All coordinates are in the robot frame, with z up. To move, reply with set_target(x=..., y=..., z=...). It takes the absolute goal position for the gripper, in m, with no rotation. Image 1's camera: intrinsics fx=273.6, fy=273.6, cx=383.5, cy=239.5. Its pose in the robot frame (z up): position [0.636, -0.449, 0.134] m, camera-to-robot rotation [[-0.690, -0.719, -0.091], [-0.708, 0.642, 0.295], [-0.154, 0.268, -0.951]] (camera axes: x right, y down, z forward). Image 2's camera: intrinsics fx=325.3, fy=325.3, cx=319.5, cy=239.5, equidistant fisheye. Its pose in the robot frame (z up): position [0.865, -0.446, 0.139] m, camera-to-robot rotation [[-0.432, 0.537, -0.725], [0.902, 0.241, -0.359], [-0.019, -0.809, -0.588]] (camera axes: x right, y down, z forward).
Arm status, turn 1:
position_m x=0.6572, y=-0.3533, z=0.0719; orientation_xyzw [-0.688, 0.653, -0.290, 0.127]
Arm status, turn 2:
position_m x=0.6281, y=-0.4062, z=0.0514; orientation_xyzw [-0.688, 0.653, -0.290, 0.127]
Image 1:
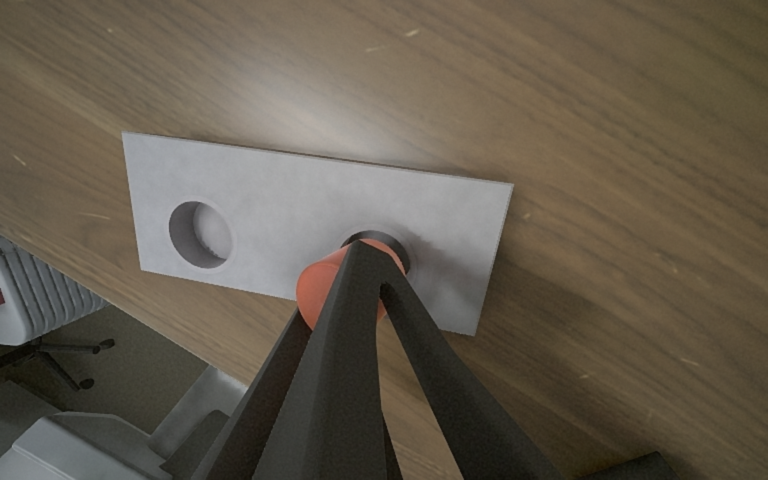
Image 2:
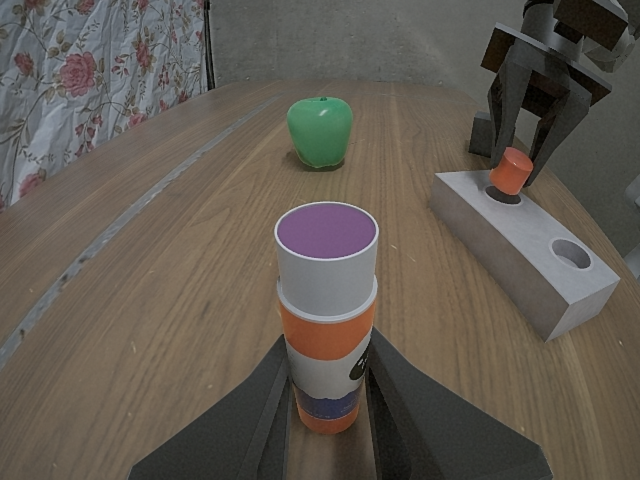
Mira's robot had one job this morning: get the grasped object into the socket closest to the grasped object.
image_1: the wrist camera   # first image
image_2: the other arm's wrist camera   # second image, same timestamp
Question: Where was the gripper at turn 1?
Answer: x=0.6572, y=-0.3533, z=0.0719

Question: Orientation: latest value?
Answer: [-0.688, 0.653, -0.290, 0.127]
